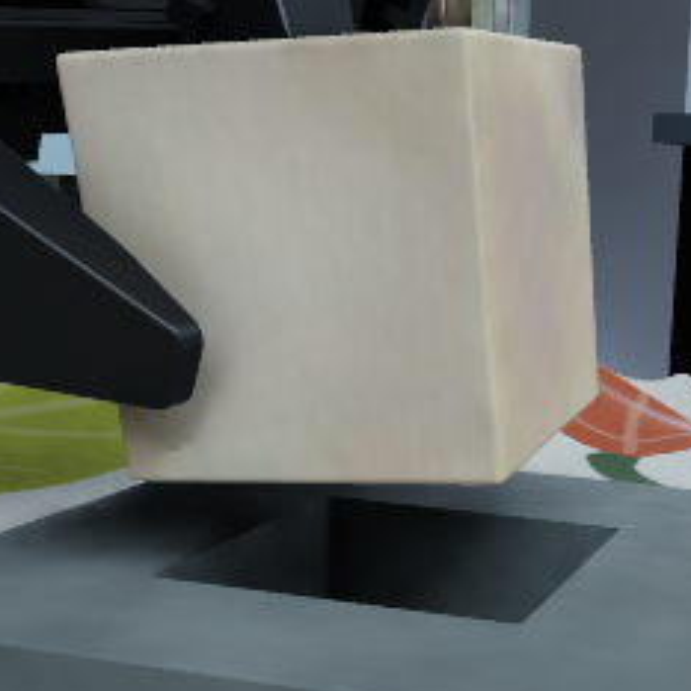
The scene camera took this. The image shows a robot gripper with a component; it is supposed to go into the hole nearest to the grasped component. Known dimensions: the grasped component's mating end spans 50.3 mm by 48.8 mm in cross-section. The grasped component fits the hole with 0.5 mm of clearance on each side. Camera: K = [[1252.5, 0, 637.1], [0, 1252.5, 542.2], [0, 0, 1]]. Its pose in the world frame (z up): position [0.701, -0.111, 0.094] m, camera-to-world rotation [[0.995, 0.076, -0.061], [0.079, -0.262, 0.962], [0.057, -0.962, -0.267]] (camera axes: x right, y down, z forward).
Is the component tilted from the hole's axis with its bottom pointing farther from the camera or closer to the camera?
Farther

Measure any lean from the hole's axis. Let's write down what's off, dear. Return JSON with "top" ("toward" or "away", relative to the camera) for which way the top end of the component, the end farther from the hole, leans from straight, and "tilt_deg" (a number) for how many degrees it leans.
{"top": "toward", "tilt_deg": 2}
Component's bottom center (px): (387, 436)

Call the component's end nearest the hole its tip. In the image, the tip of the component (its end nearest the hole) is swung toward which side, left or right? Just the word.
right
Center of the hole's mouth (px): (409, 550)

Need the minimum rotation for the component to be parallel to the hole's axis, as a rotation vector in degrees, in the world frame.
[-4, 6, 0]
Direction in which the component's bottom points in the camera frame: [0.05, 0.95, 0.32]
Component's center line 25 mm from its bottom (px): (366, 254)
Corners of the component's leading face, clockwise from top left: (128, 483), (299, 399), (598, 398), (508, 487)
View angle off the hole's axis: 74 degrees

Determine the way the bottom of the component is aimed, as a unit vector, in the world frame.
[0.10, 0.06, -0.99]
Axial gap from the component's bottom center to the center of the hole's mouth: 16.7 mm

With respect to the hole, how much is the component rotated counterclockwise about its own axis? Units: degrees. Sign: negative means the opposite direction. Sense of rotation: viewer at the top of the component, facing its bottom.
+2

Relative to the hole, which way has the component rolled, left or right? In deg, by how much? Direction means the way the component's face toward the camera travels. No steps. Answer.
2 degrees right

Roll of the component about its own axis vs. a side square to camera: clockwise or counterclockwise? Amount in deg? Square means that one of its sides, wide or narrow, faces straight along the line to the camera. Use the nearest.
23 degrees clockwise
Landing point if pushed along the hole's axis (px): (387, 550)

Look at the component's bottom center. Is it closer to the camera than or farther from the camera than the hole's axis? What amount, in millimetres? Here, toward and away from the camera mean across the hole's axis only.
0.5 mm closer

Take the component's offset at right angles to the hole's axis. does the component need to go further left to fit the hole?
no

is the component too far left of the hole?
yes

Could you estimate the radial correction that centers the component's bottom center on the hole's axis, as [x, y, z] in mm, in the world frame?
[2.9, 1.3, 0.0]
